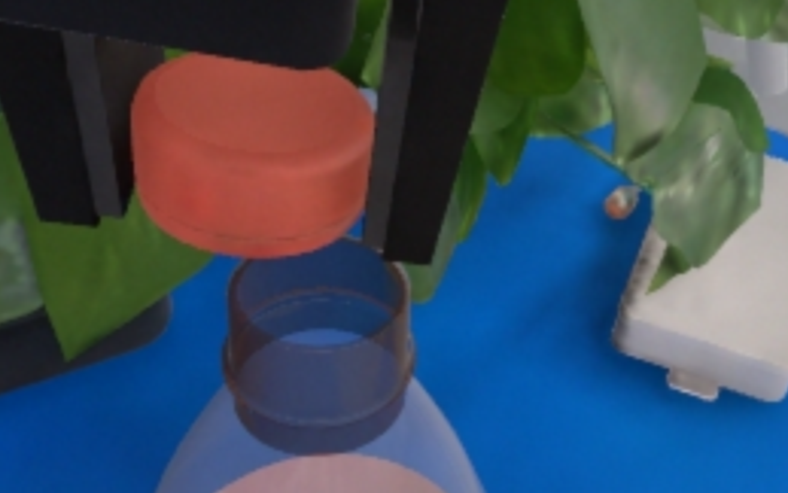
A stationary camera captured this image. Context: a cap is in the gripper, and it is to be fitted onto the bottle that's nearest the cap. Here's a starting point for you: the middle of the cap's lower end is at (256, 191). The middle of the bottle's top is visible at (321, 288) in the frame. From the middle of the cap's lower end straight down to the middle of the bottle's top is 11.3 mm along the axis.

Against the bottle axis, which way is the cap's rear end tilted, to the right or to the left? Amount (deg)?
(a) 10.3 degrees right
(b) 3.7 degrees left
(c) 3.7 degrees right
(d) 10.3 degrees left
c

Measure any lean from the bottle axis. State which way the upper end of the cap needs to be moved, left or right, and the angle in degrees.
Left, 3.7 degrees

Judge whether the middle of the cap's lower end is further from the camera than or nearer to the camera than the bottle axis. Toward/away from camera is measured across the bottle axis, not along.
further

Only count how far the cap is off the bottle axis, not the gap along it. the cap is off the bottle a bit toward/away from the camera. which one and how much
away, 8 mm

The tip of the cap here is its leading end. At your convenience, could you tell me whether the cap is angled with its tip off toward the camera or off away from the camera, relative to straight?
Toward

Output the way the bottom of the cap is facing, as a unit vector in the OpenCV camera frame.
[-0.26, 0.75, 0.61]

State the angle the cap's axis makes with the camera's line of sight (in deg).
53.5

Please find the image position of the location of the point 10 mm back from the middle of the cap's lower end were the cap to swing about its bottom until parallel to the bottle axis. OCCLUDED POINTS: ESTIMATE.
(253, 131)

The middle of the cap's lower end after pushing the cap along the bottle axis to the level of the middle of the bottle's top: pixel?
(259, 251)
